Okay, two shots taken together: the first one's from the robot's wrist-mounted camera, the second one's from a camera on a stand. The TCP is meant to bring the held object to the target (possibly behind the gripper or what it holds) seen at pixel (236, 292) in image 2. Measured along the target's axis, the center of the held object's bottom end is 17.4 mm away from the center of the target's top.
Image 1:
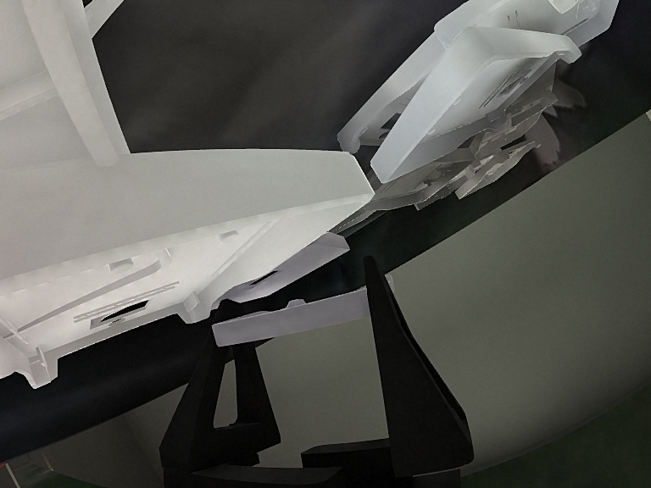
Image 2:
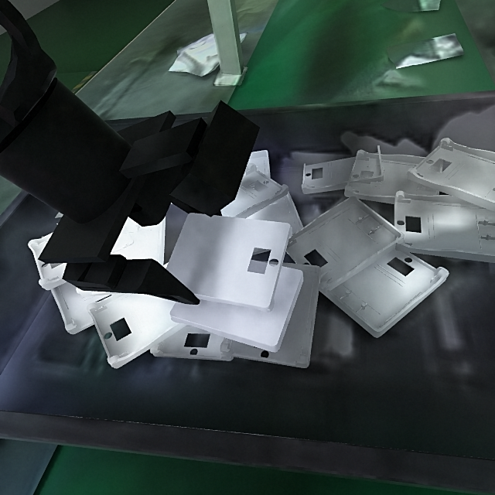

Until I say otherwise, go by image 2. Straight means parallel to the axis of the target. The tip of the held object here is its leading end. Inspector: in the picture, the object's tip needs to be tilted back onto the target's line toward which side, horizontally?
Left

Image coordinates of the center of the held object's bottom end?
x=228, y=261

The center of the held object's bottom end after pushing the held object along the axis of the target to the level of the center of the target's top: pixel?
x=232, y=274

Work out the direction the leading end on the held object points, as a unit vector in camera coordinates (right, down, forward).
[0.24, 0.48, 0.84]

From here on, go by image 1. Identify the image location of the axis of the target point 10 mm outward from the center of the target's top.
x=291, y=294

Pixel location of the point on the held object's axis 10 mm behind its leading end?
x=321, y=315

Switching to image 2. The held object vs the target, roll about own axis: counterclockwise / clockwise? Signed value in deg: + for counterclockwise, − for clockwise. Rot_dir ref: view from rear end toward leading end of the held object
3

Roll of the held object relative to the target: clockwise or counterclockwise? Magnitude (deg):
3° counterclockwise

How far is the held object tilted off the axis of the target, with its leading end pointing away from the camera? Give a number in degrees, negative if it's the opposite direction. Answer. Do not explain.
10

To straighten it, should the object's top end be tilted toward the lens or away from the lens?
Away from the lens, 10 degrees.

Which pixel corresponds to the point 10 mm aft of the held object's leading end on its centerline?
x=224, y=255

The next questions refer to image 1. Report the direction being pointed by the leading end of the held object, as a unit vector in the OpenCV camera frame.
[-0.26, -0.96, 0.12]

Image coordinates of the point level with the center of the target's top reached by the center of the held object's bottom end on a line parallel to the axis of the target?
x=299, y=265

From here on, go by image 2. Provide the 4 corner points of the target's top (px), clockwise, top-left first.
x=206, y=249, x=304, y=270, x=276, y=348, x=166, y=315

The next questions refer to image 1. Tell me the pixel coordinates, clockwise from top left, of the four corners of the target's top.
x=189, y=315, x=313, y=242, x=351, y=249, x=267, y=296

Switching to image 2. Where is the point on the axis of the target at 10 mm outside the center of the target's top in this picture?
x=234, y=284

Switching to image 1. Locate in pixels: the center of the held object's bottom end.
x=315, y=296

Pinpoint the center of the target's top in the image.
x=283, y=277

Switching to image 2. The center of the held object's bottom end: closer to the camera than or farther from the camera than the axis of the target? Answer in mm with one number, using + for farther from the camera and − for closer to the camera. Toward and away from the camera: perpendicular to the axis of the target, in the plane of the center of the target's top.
17.7

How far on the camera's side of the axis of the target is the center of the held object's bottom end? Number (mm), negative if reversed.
-17.7
